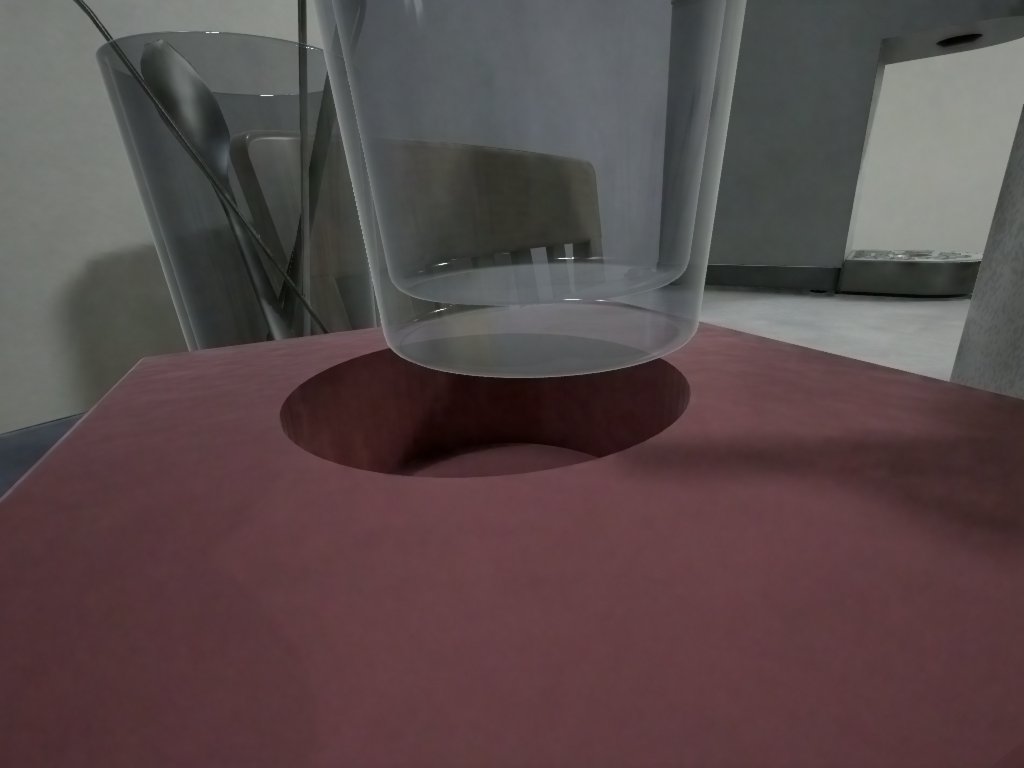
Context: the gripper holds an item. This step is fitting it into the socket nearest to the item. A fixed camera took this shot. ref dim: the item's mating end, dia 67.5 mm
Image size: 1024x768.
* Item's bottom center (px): (538, 330)
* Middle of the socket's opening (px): (487, 379)
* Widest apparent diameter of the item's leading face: 305 px
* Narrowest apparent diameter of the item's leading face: 80 px
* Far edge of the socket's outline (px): (493, 333)
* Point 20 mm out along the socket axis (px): (480, 264)
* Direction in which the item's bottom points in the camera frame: [0.05, 0.94, 0.35]
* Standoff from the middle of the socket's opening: 3.5 mm
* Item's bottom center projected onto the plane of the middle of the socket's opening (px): (539, 346)
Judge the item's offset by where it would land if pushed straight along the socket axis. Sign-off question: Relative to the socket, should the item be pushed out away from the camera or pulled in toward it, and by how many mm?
In toward the camera, 20.7 mm
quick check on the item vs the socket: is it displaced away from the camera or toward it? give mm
away from the camera, 20.7 mm
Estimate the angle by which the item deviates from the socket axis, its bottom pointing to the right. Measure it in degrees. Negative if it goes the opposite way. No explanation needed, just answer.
1
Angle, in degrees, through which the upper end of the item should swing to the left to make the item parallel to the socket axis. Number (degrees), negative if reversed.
-1
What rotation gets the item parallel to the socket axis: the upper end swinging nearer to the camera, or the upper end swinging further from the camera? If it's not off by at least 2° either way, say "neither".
neither
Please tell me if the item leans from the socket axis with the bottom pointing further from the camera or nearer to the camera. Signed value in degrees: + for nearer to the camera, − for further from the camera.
-1
